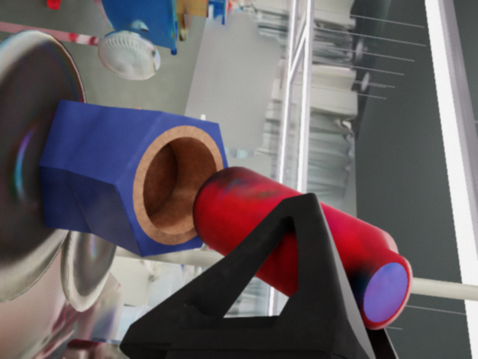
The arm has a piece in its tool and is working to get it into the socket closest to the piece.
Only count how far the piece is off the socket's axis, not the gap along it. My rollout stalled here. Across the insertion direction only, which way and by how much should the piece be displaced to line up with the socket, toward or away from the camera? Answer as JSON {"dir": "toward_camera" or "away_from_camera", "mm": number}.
{"dir": "toward_camera", "mm": 28.4}

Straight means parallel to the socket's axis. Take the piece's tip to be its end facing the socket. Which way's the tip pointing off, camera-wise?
Away from the camera.

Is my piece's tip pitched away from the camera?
Yes.

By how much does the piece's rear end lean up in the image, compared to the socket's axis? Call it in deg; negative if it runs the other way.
-7

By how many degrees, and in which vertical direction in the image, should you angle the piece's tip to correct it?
7° down

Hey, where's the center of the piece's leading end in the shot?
[229, 207]

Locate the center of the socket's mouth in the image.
[183, 186]

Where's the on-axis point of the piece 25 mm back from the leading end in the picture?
[253, 220]

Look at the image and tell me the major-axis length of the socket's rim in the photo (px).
99

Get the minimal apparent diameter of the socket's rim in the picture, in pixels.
72

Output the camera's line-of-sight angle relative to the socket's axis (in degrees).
44

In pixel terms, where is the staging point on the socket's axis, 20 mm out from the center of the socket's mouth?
[211, 193]

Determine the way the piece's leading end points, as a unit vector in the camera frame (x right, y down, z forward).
[-0.49, -0.19, 0.85]

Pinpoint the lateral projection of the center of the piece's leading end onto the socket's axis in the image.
[198, 189]

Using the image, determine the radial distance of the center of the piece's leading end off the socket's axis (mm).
28.8
